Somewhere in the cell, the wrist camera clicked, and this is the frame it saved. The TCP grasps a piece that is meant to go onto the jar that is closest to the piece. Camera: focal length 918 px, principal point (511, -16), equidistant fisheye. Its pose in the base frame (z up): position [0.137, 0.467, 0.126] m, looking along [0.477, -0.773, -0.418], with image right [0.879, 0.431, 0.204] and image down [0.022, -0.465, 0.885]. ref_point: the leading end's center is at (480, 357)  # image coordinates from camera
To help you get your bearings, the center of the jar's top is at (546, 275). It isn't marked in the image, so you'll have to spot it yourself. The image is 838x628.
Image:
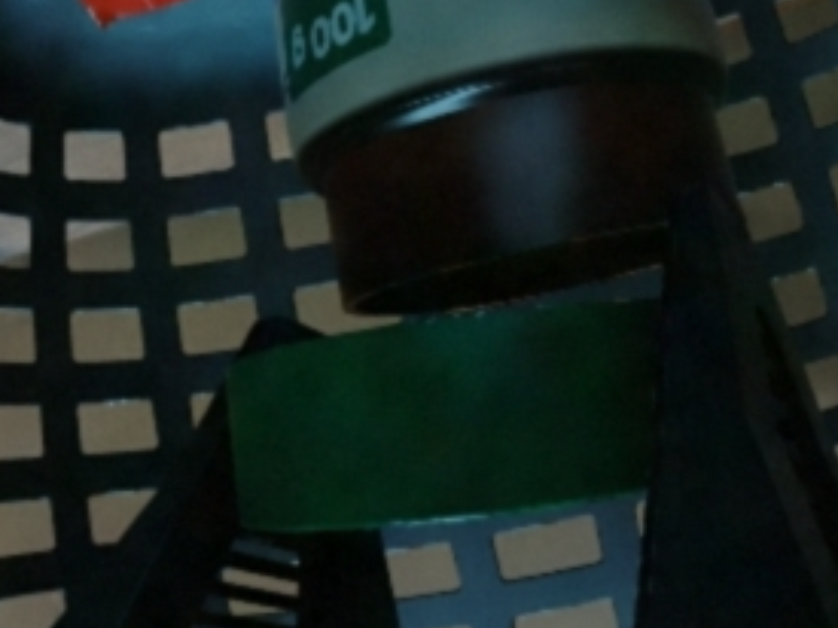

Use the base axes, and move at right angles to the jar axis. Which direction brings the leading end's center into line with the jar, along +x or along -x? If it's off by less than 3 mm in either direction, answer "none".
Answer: +x

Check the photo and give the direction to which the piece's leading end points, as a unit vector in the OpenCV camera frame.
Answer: [-0.14, -0.85, 0.51]

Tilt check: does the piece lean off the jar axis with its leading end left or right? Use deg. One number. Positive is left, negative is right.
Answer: -4

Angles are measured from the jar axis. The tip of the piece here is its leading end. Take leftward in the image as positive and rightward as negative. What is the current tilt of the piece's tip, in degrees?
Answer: -4°

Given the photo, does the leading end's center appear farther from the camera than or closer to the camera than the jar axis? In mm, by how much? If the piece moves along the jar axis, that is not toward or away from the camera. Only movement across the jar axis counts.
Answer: Hard to tell from this view: somewhere between 13.0 mm closer and 3.0 mm farther. I'd look again from closer, or from another side.

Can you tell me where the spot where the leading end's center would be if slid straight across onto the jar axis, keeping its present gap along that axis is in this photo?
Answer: (561, 342)

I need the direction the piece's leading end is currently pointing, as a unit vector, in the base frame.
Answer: [0.10, -0.06, -0.99]

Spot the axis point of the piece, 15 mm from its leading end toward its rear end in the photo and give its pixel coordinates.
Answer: (495, 466)

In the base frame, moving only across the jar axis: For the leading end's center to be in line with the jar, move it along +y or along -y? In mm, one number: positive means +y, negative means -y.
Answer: -1.6

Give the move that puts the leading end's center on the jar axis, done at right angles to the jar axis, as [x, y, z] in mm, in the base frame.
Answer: [13.6, -1.6, 0.0]

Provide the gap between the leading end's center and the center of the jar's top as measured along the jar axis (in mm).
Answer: 10.1
